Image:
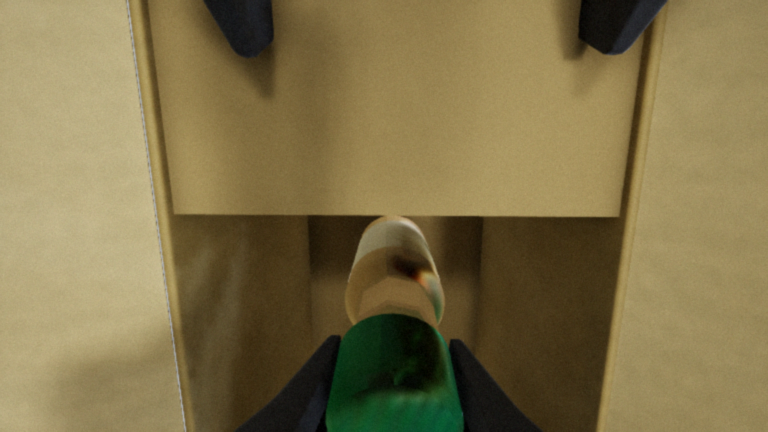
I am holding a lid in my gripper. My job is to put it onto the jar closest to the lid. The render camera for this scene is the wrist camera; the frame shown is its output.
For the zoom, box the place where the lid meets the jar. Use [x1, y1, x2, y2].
[310, 202, 540, 432]
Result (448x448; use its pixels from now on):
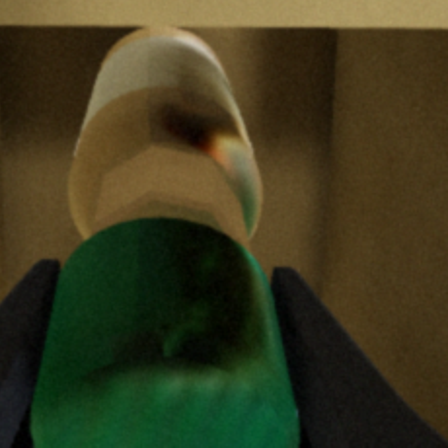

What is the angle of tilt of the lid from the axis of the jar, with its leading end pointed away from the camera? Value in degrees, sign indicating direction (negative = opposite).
-8

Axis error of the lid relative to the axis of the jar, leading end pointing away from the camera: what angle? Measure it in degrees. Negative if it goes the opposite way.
-8

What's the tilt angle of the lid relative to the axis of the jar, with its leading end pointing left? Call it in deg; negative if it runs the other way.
0

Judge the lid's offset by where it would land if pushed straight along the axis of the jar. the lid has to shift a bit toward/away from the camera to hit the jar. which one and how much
toward, 2 mm

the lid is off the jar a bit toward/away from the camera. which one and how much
away, 2 mm

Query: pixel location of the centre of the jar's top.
[166, 271]

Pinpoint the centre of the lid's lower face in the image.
[163, 307]

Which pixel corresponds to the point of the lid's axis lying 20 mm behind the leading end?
[161, 427]

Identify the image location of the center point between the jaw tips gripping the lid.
[165, 294]

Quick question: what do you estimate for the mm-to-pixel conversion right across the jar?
6.5

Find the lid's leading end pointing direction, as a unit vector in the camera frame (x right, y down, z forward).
[0.04, -0.35, 0.94]

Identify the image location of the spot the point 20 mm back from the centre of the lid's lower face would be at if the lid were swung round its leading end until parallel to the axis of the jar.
[162, 408]

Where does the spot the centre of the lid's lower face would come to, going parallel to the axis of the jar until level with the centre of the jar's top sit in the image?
[163, 281]
